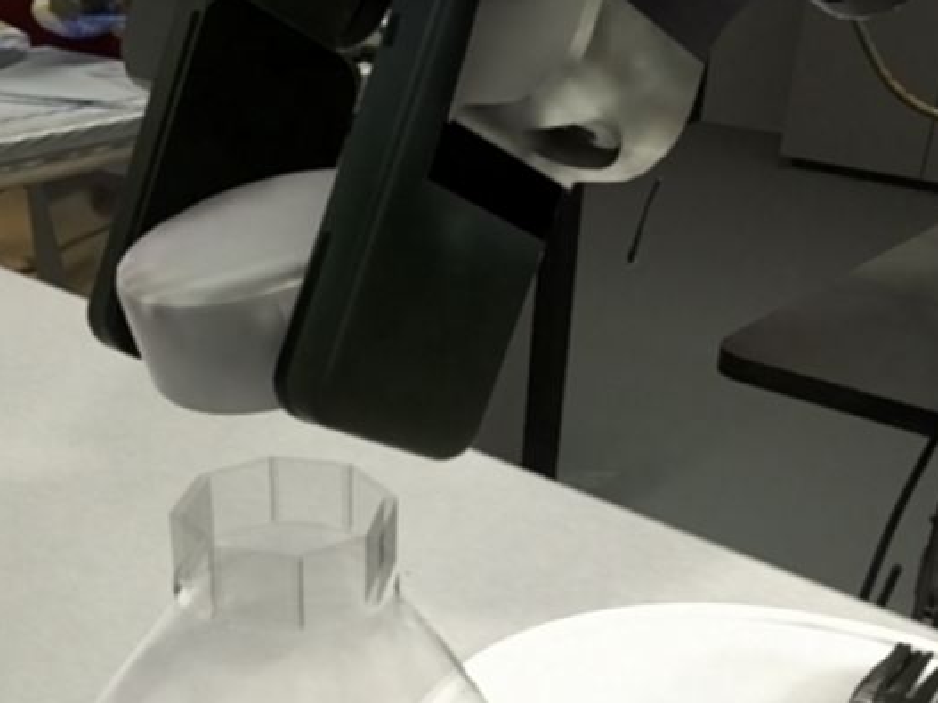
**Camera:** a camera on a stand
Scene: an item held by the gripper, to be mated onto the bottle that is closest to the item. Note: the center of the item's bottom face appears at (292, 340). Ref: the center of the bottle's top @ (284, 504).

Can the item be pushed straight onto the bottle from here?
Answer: No. Swing the item's back end 14 deg to the right and 5 deg further from the camera, pivoting on its leading end. Shift the item 1.3 mm to the left and 3.2 mm nearer to the camera. Then push it straight on.
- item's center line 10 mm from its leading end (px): (265, 248)
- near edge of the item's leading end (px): (298, 411)
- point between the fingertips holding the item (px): (265, 395)
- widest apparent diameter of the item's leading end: 293 px
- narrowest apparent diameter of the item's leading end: 127 px
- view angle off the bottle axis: 62 deg
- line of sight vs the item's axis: 65 deg
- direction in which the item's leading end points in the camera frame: [0.24, 0.77, 0.59]
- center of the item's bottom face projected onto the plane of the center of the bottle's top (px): (296, 490)
